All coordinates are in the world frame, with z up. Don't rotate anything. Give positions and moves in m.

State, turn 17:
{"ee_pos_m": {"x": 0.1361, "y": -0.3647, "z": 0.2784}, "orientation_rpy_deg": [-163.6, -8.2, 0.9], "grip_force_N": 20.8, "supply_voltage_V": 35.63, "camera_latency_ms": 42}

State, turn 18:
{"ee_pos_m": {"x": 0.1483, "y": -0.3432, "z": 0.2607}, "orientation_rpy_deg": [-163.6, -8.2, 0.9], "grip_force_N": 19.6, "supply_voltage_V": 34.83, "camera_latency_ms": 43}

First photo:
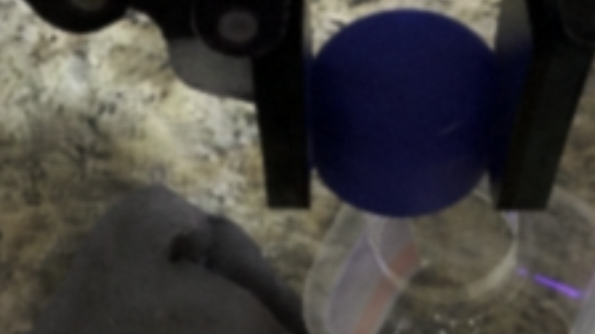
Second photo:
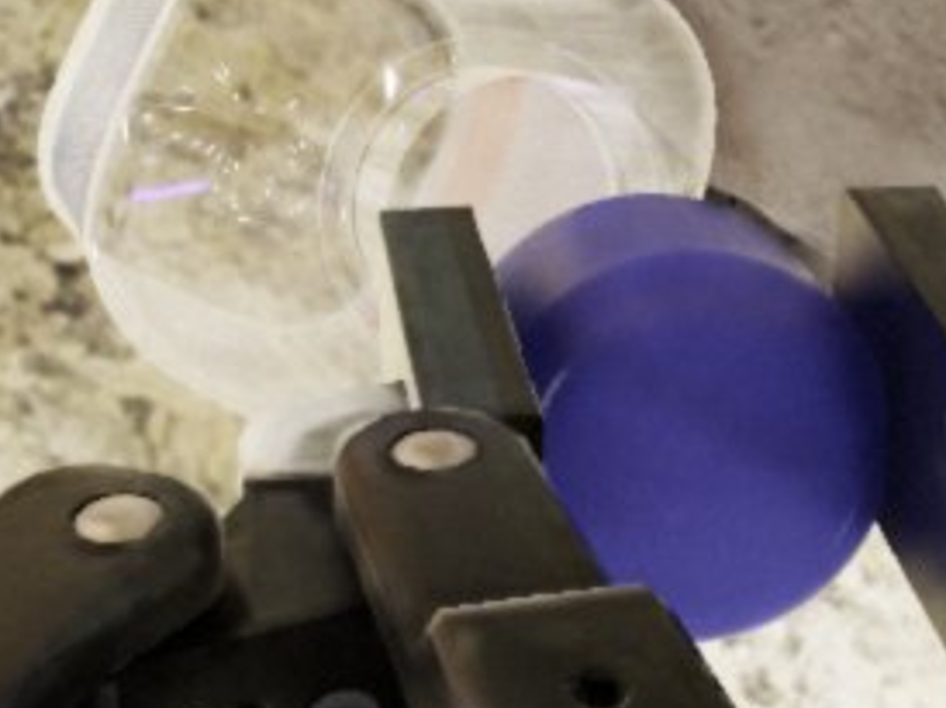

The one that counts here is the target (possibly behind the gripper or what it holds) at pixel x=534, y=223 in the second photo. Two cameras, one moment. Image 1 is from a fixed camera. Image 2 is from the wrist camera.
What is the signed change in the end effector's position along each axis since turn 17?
{"x": 0.0122, "y": 0.0215, "z": -0.0177}
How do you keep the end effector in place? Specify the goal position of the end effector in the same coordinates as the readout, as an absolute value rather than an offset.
{"x": 0.1483, "y": -0.3432, "z": 0.2607}
